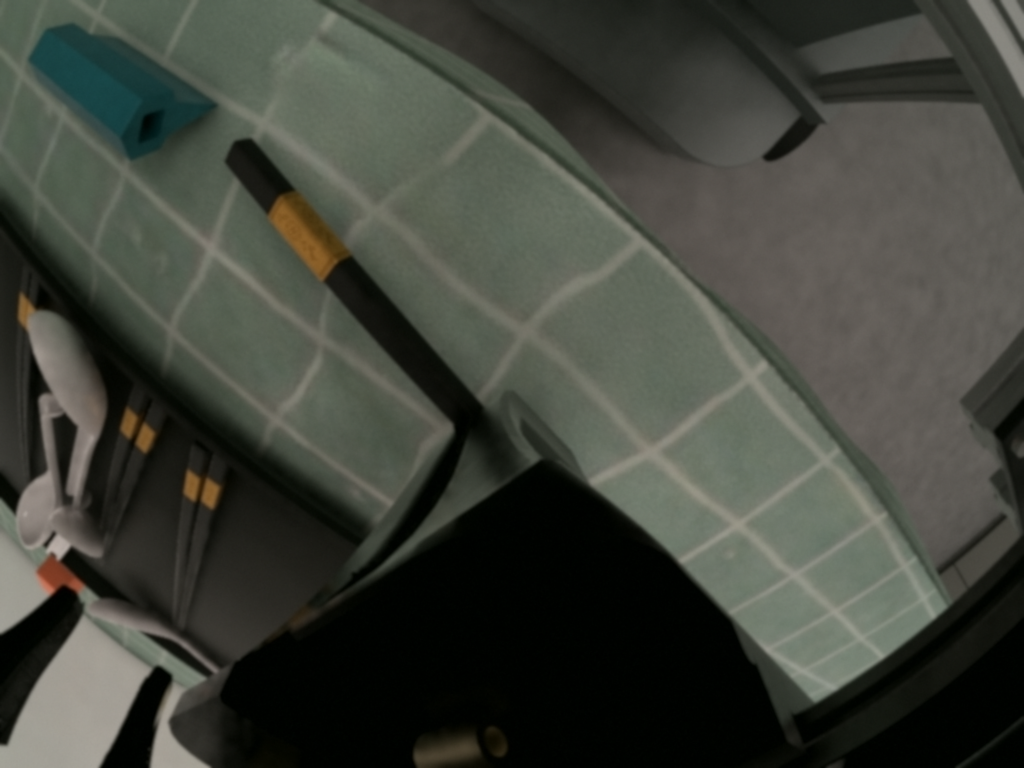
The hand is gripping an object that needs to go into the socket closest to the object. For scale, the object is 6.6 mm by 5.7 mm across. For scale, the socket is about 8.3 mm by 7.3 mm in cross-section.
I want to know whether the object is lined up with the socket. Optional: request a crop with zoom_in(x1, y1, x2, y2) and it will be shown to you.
zoom_in(90, 0, 410, 320)
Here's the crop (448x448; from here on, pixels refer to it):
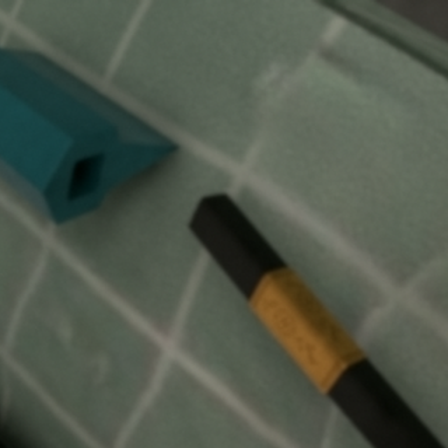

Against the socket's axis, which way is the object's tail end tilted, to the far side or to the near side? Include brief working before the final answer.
If it were straight, the object would be seen about 59° from end-on
It's seen about 57° from end-on
Its tail end leans 59 - 57 = 2° to the near side, so its leading end points to the far side
Answer: near side

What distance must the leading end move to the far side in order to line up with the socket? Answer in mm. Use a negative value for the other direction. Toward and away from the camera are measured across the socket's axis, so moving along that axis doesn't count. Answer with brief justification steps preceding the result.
Leading end at (205, 207), socket at (86, 176)
Gap along the axis ≈ 29.1 mm
Pushed straight in, it lands at (97, 130)
Its miss has a component of 18.7 px to the near side
Scale that way ≈ 3.44 px/mm
Offset = 18.7 / 3.44 = 5.4 mm
Answer: 5.4
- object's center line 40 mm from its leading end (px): (364, 396)
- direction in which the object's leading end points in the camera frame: [-0.65, -0.74, -0.18]
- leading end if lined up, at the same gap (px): (189, 255)
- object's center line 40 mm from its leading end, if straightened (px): (405, 354)
